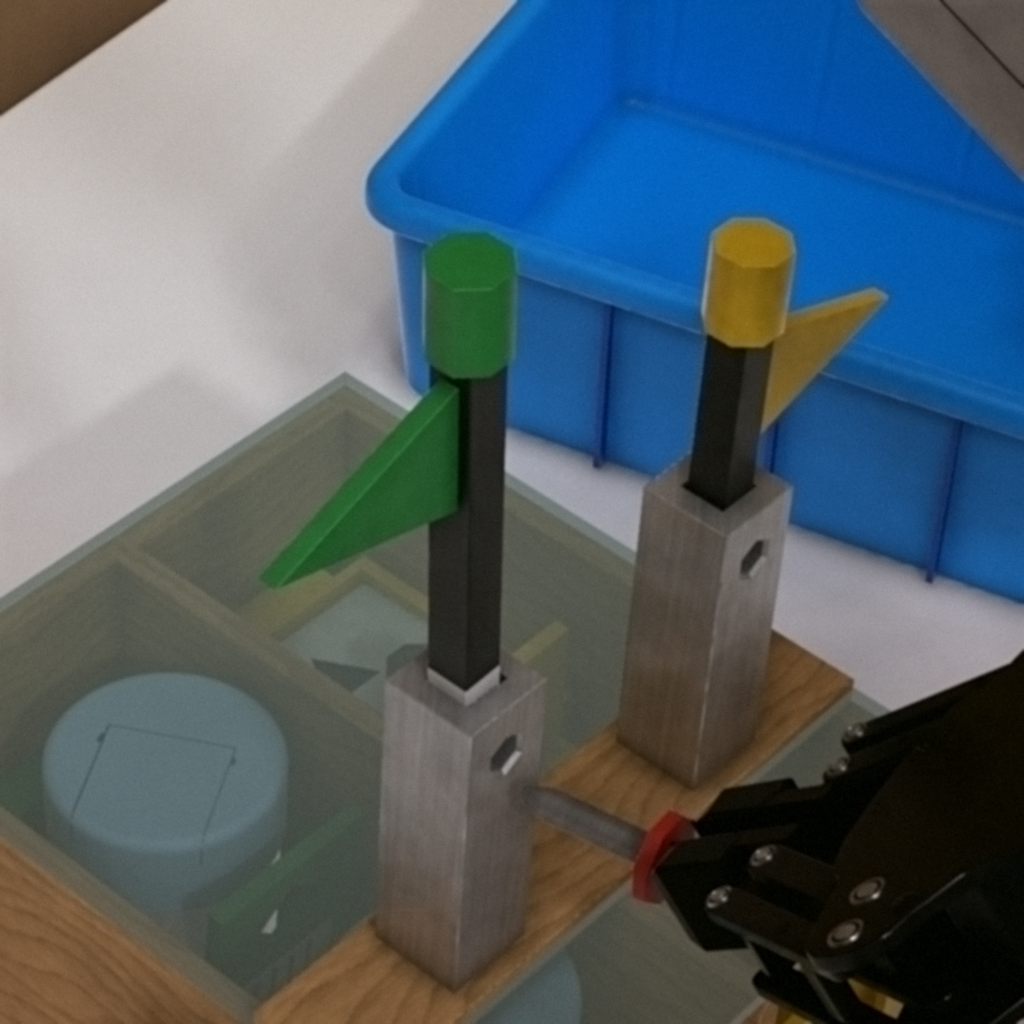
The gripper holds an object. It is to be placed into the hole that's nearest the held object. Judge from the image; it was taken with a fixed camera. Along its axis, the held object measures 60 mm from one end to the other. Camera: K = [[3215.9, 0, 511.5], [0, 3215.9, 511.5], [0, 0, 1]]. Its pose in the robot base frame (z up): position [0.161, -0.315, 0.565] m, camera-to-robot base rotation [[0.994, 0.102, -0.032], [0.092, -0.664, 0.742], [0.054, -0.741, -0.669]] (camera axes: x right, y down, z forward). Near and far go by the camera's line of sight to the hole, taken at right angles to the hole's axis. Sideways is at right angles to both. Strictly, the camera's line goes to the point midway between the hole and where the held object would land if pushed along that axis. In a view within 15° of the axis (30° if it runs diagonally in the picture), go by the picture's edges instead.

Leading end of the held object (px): [524, 793]
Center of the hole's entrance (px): [505, 755]
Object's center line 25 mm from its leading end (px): [646, 849]
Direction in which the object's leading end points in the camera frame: [-0.83, -0.35, 0.43]
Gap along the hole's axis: 0.47 cm
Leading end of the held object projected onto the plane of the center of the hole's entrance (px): [503, 779]
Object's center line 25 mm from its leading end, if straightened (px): [634, 868]

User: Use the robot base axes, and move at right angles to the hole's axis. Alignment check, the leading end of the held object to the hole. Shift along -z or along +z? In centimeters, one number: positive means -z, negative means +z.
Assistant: -0.60

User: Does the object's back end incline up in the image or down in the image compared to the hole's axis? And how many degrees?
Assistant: Up, 9 degrees

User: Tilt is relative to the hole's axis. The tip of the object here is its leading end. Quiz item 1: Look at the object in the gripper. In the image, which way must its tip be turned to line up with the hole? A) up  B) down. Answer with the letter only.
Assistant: A

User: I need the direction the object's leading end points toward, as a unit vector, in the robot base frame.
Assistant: [-0.88, 0.47, -0.07]

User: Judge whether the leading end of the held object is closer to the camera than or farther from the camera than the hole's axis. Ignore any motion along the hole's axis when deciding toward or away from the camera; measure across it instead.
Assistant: Farther

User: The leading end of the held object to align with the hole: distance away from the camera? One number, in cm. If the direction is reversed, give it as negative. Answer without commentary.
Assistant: -0.48

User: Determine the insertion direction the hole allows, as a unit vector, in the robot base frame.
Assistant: [-0.81, 0.59, 0.00]
